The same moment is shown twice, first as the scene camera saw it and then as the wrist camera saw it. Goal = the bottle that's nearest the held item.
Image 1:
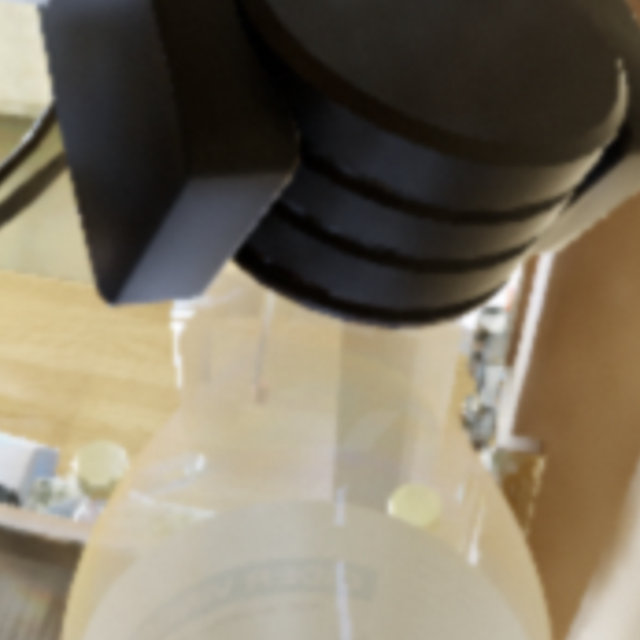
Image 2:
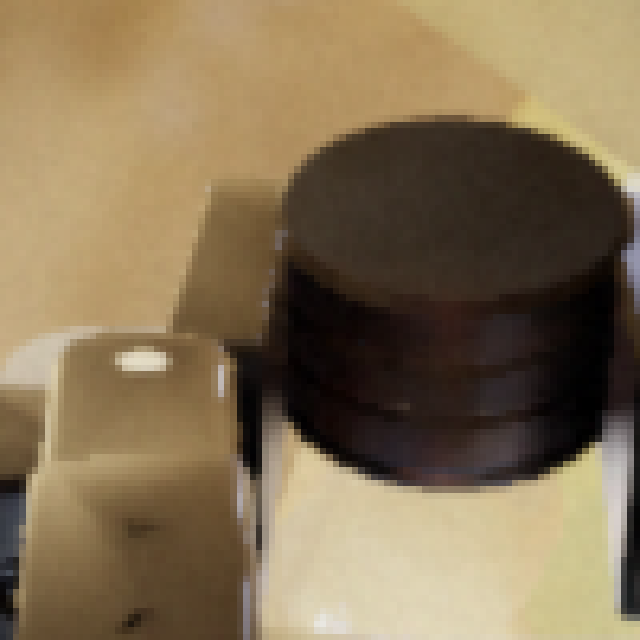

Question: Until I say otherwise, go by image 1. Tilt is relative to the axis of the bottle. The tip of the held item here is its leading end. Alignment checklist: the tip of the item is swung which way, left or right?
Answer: left
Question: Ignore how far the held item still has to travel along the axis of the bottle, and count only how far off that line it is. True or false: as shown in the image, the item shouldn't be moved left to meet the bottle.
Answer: False
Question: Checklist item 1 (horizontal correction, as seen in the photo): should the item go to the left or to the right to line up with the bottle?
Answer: Left
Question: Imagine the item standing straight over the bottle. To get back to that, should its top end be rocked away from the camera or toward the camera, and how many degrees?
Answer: Away from the camera, 5 degrees.
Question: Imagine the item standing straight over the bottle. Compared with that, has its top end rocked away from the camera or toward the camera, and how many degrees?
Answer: Toward the camera, 5 degrees.
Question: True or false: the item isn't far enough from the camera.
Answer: False
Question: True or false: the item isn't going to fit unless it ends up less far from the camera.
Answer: True
